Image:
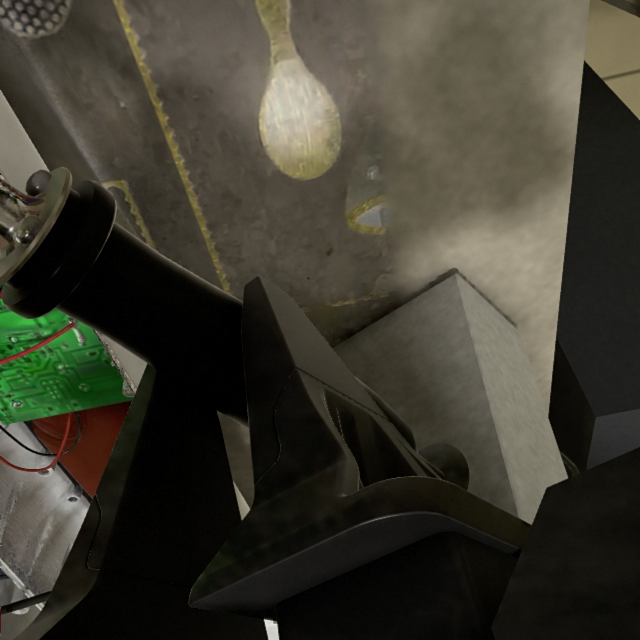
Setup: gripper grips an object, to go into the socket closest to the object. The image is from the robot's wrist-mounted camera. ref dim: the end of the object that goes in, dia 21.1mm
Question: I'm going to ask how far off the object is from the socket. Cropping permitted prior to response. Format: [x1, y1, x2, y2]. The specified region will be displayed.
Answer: [360, 370, 610, 620]
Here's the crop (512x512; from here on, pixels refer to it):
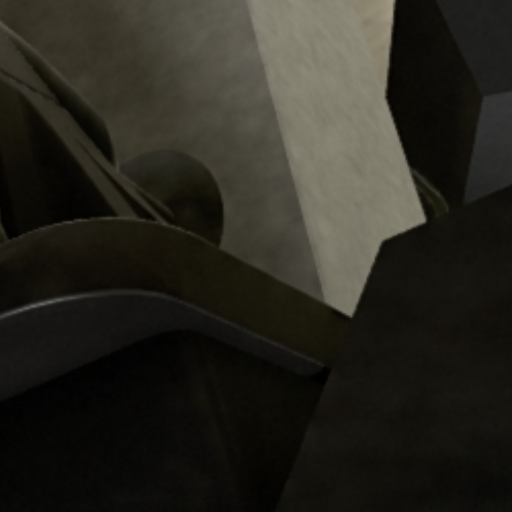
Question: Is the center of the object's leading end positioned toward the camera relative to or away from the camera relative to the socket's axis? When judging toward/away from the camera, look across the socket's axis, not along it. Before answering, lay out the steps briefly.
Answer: Leading end at (154, 230), socket at (150, 229)
Gap along the axis ≈ 17.8 mm
Pushed straight in, it lands at (222, 270)
Its miss has a component of 82.8 px toward the camera
Scale that way ≈ 5.36 px/mm
Offset = 82.8 / 5.36 = 15.4 mm
=> Toward
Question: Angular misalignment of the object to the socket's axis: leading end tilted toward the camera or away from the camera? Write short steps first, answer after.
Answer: If it were straight, the object would be seen about 40° from end-on
It's seen about 37° from end-on
Its back end leans 40 - 37 = 3° toward the camera, so its leading end points away from the camera
=> Away
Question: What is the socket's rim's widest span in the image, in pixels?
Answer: 171 px
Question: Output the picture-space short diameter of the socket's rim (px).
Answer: 134 px
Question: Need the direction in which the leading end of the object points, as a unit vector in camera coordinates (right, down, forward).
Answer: [0.64, 0.48, 0.60]
